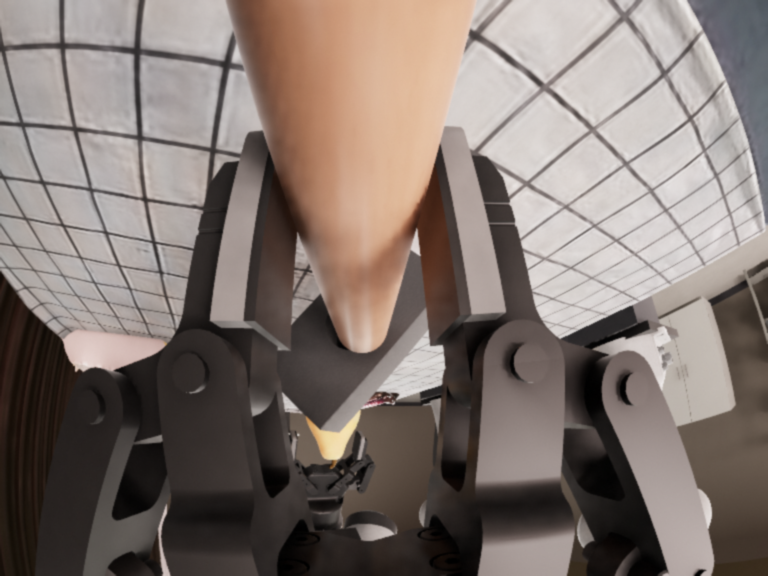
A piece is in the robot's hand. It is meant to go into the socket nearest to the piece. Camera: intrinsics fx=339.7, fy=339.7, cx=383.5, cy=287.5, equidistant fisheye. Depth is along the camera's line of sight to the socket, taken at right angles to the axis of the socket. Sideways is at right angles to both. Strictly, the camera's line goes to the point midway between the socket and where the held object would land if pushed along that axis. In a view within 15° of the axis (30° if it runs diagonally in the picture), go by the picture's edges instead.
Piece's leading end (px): (362, 328)
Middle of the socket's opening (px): (352, 323)
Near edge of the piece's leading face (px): (374, 350)
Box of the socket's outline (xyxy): [325, 297, 380, 350]
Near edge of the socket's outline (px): (365, 346)
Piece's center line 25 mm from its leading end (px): (361, 316)
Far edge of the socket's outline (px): (340, 301)
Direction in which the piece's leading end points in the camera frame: [-0.05, 0.33, 0.94]
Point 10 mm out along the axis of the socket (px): (348, 316)
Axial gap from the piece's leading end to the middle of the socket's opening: 3 mm
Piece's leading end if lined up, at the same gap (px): (351, 321)
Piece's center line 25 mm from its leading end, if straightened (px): (352, 310)
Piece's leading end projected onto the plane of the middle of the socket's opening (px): (363, 330)
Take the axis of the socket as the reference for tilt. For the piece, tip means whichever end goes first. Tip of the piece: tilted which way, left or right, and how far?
5° to the left
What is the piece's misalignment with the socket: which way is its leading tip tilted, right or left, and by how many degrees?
Left, 5 degrees
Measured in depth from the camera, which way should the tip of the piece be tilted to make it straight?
Toward the camera
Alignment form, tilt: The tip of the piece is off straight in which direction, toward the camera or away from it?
The tip is off straight by 11° away from the camera.
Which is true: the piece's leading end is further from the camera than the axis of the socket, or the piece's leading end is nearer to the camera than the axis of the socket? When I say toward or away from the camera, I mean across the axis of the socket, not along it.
Nearer
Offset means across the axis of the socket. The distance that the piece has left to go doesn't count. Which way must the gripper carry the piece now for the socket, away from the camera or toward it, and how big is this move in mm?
Away from the camera, 6 mm.
